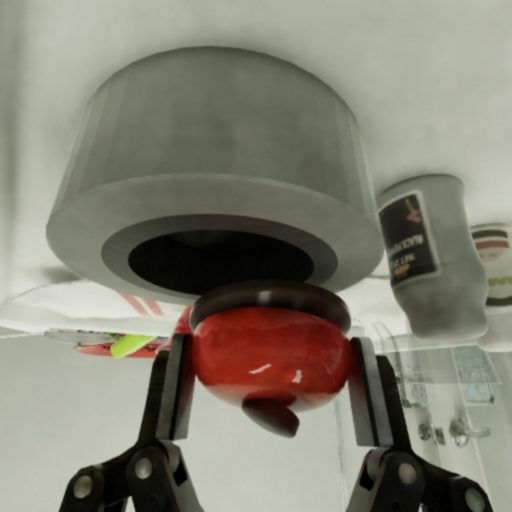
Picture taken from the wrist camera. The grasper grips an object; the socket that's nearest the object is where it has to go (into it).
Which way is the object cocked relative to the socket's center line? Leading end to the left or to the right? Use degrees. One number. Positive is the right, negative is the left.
1

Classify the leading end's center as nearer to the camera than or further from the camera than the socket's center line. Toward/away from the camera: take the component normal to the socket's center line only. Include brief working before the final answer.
Leading end at (269, 320), socket at (223, 272)
Gap along the axis ≈ 15.8 mm
Pushed straight in, it lands at (268, 288)
Its miss has a component of 14.6 px further from the camera
Scale that way ≈ 0.72 px/mm
Offset = 14.6 / 0.72 = 20.3 mm
Answer: Further

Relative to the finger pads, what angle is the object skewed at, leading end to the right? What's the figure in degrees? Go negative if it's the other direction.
0

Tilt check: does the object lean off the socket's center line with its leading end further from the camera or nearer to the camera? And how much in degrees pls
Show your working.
If it were straight, the object would be seen about 79° from end-on
It's seen about 65° from end-on
Its tail end leans 79 - 65 = 14° nearer to the camera, so its leading end points further from the camera
Answer: Further, 14°

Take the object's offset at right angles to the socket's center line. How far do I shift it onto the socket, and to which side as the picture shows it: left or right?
20.2 mm to the left

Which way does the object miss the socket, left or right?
right
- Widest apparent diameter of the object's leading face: 159 px
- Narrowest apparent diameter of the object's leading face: 70 px
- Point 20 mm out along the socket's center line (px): (221, 320)
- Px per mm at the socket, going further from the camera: 0.9
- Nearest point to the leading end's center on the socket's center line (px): (222, 310)
